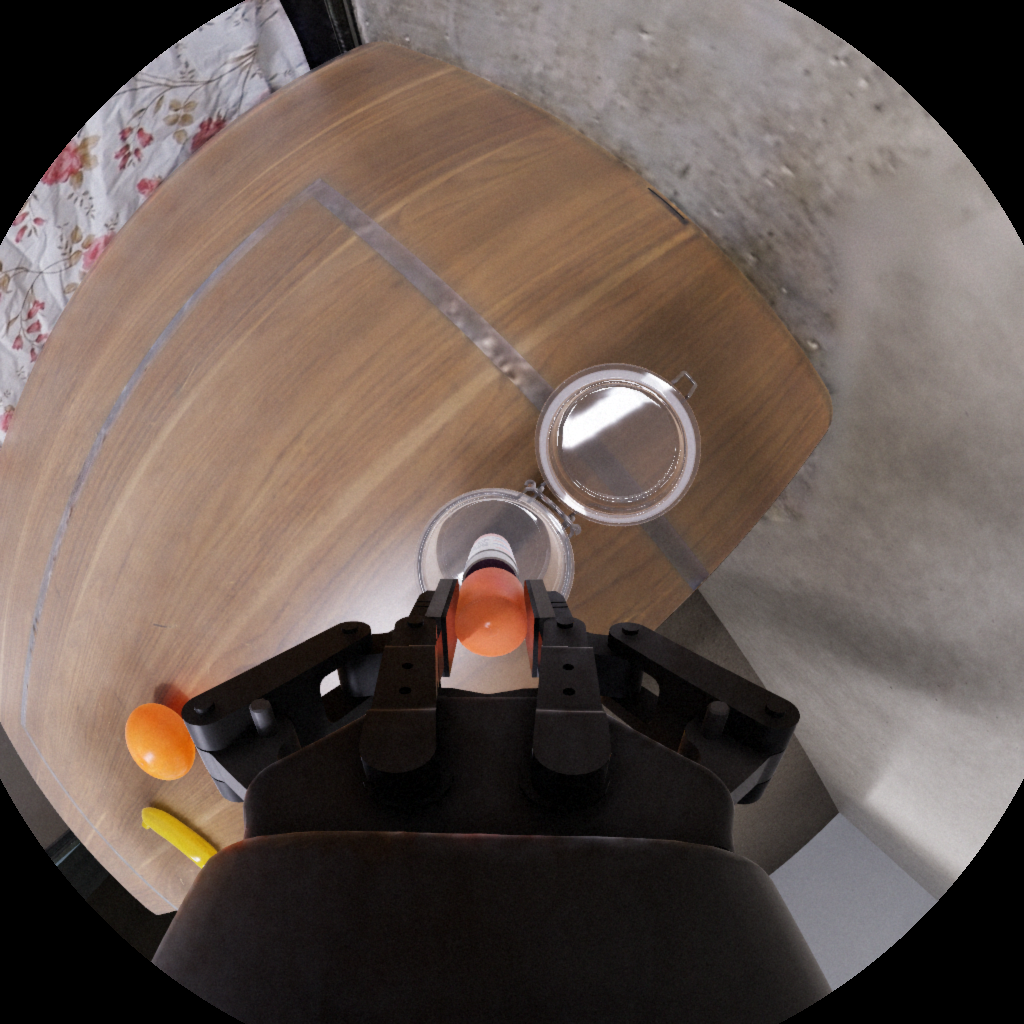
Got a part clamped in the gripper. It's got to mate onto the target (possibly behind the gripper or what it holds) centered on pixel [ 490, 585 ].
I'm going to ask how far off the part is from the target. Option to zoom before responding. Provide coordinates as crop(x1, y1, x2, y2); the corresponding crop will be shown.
crop(440, 530, 570, 660)
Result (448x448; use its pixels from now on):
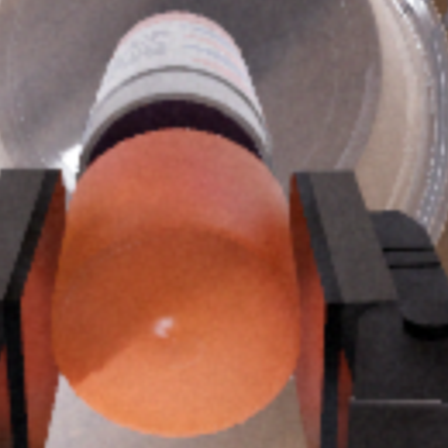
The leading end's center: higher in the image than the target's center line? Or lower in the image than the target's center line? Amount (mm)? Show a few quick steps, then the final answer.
Leading end at (178, 231), target at (175, 191)
Gap along the axis ≈ 4.7 mm
Pushed straight on, it lands at (178, 222)
Its miss has a component of 30.6 px toward the bottom of the picture
Scale that way ≈ 7.83 px/mm
Offset = 30.6 / 7.83 = 3.9 mm
Answer: lower, 3.9 mm
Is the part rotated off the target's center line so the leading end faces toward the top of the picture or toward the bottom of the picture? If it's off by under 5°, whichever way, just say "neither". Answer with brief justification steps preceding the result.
Leading end at (178, 231)
20 mm back along its center line: (176, 316)
If it were straight, that would be at (178, 278)
The difference has a component of 38.8 px toward the bottom of the picture
At about 8.86 px/mm, that's 38.8 / 8.86 = 4.4 mm
Its rear end leans asin(4.4 / 20) = 13° that way, so its leading end points toward the top of the picture
Answer: up
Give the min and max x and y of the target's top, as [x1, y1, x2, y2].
[74, 92, 277, 287]
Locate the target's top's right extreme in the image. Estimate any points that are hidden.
(277, 190)
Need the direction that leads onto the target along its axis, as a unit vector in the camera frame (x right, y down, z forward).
[-0.05, -0.04, 1.00]
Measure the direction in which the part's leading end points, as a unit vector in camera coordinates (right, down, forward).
[-0.04, -0.26, 0.97]
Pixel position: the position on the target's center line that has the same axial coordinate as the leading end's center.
(175, 200)
